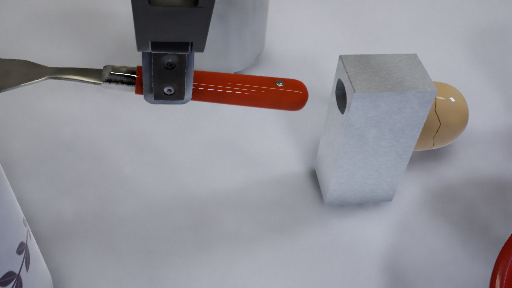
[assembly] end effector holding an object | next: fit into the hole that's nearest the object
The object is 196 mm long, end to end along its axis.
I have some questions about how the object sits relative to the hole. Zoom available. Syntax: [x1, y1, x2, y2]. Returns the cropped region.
[130, 0, 360, 230]
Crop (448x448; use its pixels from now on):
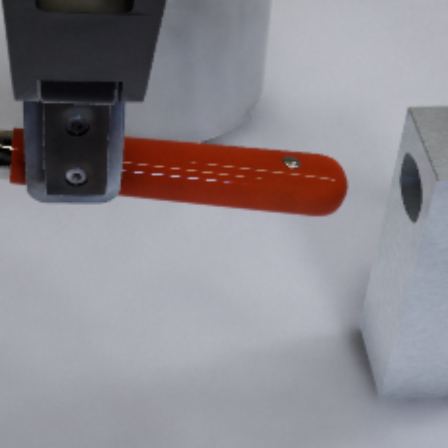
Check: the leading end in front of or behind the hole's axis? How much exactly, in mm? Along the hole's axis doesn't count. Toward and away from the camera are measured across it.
behind, 1.0 mm
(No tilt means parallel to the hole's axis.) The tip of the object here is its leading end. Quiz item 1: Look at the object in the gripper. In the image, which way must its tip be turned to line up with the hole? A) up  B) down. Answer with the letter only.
A
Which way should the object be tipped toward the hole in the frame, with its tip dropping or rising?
rising
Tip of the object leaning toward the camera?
No
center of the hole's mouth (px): [410, 187]
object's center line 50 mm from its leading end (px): [158, 170]
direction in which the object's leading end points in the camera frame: [0.97, 0.06, 0.25]
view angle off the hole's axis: 73°
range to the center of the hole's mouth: 26.4 cm
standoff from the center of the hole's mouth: 17.4 mm
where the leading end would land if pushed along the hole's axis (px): [409, 186]
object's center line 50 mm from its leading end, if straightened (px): [155, 192]
